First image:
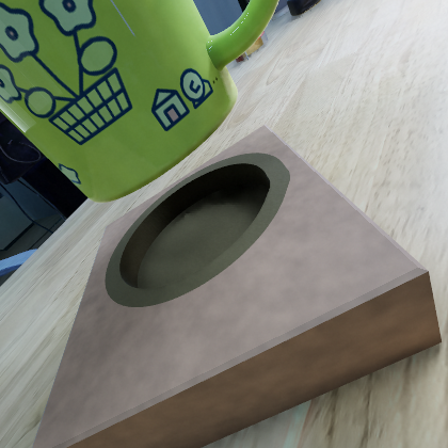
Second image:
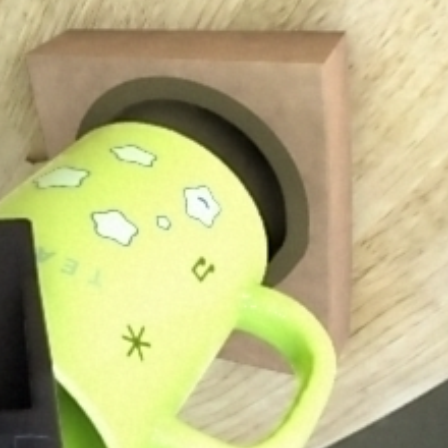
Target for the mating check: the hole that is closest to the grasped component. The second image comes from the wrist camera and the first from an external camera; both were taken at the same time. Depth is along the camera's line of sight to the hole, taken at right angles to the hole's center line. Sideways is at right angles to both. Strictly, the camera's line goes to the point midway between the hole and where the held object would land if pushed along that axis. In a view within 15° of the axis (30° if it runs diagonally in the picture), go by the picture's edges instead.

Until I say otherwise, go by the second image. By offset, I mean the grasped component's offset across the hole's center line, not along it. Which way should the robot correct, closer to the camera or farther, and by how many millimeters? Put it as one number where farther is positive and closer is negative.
+14 mm
